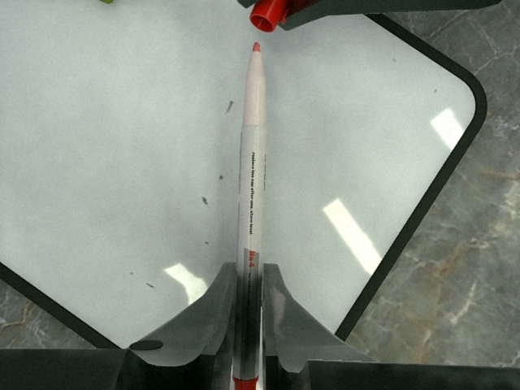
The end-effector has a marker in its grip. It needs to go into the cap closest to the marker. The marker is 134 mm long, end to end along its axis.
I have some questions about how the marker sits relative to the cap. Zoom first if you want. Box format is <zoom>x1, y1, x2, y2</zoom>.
<zoom>160, 0, 290, 130</zoom>
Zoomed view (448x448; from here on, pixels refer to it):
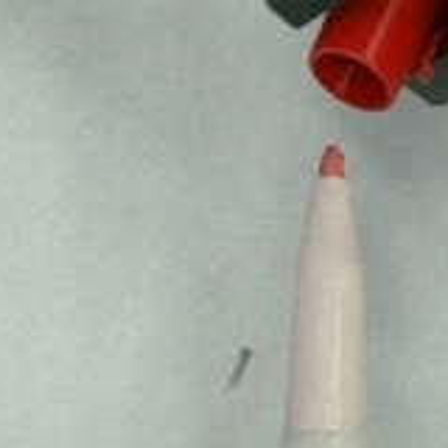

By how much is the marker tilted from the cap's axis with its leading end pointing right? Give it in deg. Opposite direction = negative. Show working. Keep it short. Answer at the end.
Leading end at (333,146)
30 mm back along its center line: (324,416)
If it were straight, that would be at (220,387)
The difference has a component of 105.8 px right
At about 9.21 px/mm, that's 105.8 / 9.21 = 11.5 mm
Its tail end leans asin(11.5 / 30) = 23° that way, so its leading end points left
So: -23

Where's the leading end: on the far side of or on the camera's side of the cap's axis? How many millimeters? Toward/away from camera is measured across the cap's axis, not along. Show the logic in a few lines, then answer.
Leading end at (333,146), cap at (351,81)
Gap along the axis ≈ 5.6 mm
Pushed straight in, it lands at (353,102)
Its miss has a component of 16.9 px away from the camera
Scale that way ≈ 4.58 px/mm
Offset = 16.9 / 4.58 = 3.7 mm
So: far side, 3.7 mm
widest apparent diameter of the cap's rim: 84 px
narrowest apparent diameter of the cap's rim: 41 px
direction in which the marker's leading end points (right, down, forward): [0.03, -1.00, 0.01]
